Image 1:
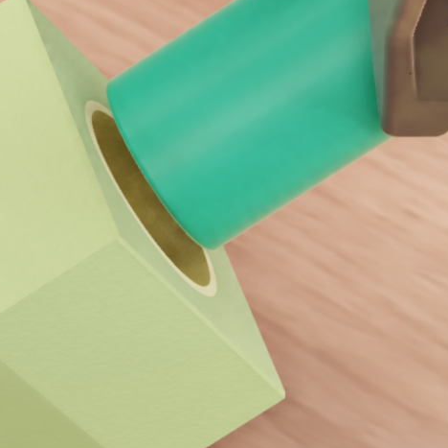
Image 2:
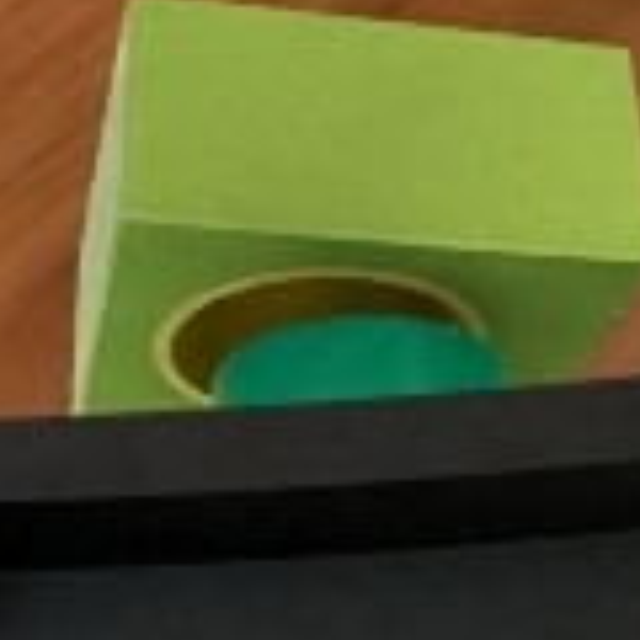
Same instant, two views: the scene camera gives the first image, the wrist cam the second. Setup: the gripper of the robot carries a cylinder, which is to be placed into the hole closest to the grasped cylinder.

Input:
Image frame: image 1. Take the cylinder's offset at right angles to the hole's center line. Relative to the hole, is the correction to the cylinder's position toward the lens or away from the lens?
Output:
Toward the lens
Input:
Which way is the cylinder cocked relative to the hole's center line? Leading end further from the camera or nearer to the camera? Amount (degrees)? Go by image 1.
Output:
nearer, 1.3°
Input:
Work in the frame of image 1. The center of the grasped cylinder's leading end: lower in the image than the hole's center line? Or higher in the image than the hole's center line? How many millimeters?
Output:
higher, 3.2 mm
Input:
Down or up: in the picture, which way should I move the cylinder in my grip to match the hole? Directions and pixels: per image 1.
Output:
down
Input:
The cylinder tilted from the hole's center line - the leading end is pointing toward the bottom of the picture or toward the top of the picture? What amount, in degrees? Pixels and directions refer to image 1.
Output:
up, 0.9°
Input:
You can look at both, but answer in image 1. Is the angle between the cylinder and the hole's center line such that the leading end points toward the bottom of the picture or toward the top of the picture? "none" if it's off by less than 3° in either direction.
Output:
none
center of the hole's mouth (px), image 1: [151, 198]
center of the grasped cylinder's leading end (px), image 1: [158, 167]
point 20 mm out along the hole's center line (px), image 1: [263, 126]
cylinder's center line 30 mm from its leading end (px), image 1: [328, 61]
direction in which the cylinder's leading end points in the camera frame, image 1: [-0.85, 0.52, 0.12]
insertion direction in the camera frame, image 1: [-0.84, 0.53, 0.14]
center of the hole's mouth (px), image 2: [320, 352]
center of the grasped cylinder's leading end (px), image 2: [359, 378]
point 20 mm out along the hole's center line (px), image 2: [328, 535]
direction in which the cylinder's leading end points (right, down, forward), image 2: [-0.05, -0.81, 0.58]
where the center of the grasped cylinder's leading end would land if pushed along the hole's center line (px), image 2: [358, 352]
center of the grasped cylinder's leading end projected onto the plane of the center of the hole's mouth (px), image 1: [142, 178]
